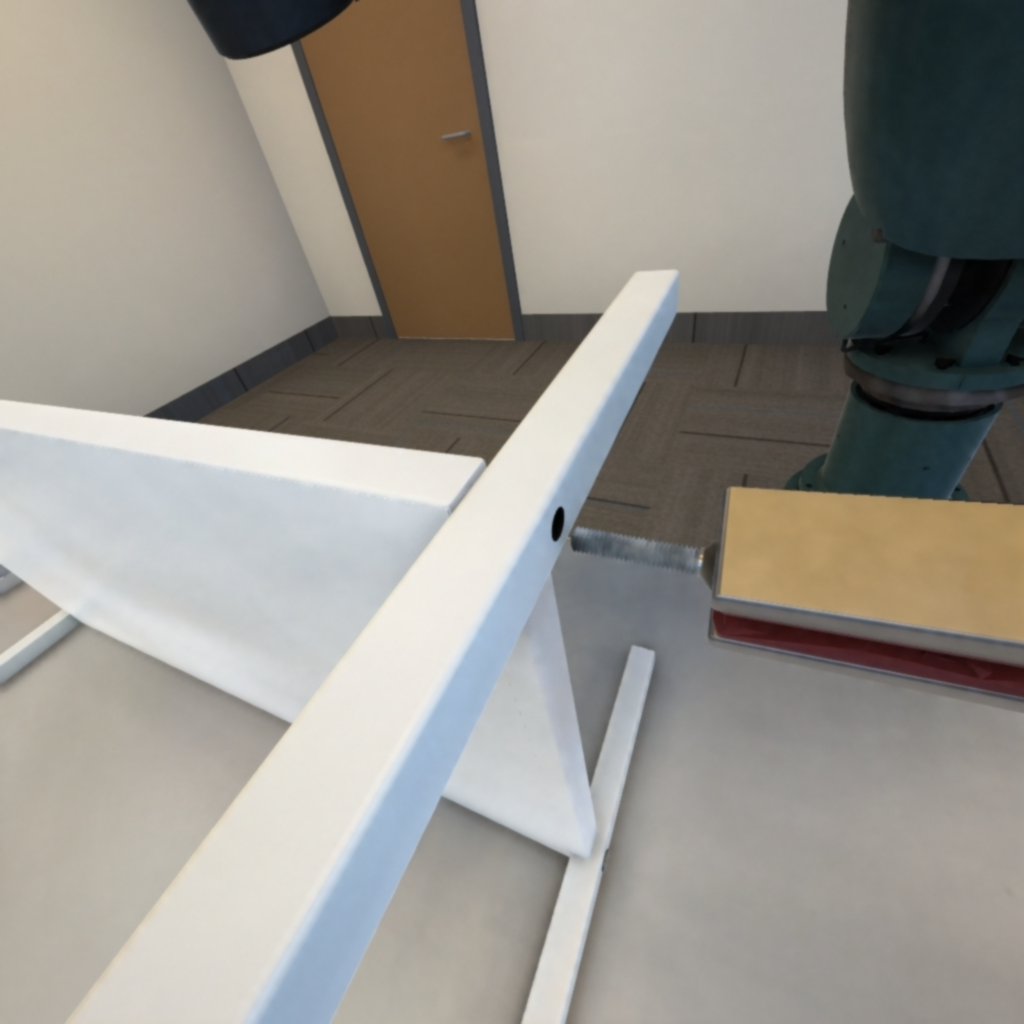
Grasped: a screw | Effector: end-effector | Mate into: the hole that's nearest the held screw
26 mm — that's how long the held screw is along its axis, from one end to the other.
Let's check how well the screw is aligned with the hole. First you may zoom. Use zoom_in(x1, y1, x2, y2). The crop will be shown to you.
zoom_in(490, 400, 730, 640)
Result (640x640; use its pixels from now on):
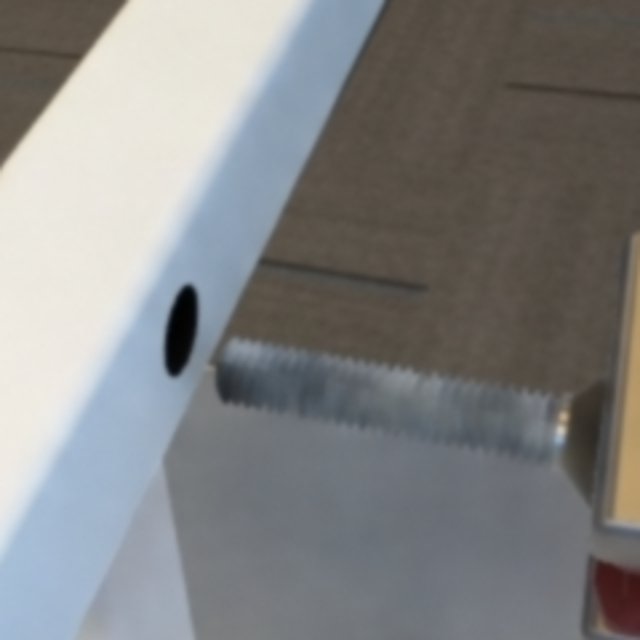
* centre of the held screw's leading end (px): (223, 369)
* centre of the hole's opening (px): (181, 330)
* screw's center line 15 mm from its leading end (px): (444, 410)
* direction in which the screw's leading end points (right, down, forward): [-0.89, -0.15, 0.42]
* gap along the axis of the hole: 2 mm
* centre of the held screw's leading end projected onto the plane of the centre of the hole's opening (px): (197, 364)
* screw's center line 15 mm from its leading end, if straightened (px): (445, 410)
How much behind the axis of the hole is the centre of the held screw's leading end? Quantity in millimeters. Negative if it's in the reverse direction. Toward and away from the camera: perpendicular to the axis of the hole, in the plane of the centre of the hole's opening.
5
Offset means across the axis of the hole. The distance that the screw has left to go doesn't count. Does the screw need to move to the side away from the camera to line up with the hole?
No
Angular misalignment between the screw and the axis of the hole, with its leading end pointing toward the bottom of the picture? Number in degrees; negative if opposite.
0
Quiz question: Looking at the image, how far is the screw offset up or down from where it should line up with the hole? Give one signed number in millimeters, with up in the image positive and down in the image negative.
-2 mm
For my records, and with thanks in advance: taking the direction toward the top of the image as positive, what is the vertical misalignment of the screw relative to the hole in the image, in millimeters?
-2 mm
